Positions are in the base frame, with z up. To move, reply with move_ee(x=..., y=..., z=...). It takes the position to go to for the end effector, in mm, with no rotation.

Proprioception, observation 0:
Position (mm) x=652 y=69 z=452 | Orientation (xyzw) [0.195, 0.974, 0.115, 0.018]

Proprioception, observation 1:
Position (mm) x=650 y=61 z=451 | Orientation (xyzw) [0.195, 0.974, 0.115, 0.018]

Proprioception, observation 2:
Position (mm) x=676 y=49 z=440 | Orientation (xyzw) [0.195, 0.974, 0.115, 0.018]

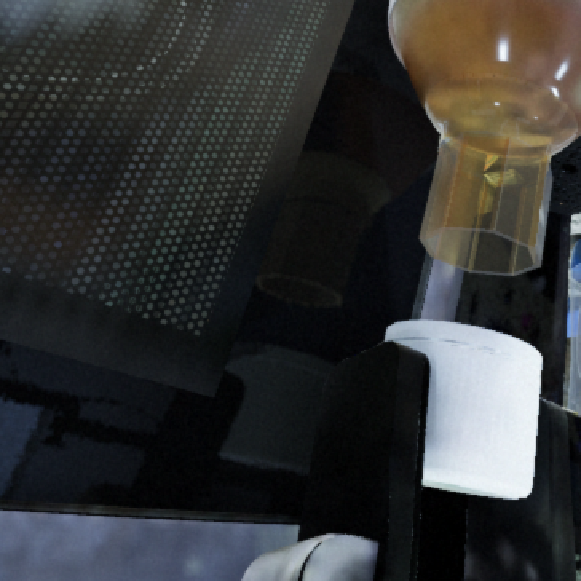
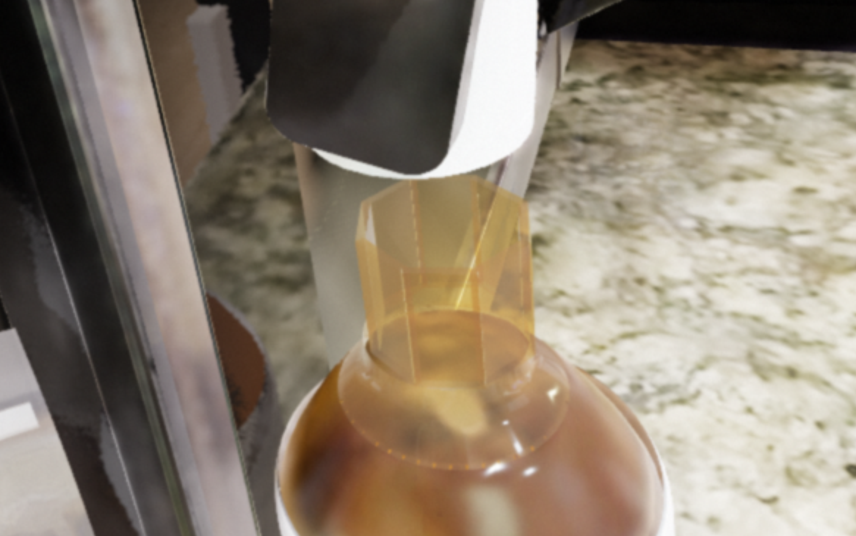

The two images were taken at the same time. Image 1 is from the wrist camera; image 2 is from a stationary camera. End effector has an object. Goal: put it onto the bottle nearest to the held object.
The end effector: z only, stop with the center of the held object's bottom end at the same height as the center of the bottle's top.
move_ee(x=676, y=49, z=421)
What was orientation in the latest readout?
[0.195, 0.974, 0.115, 0.018]
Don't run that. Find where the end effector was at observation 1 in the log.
x=650 y=61 z=451
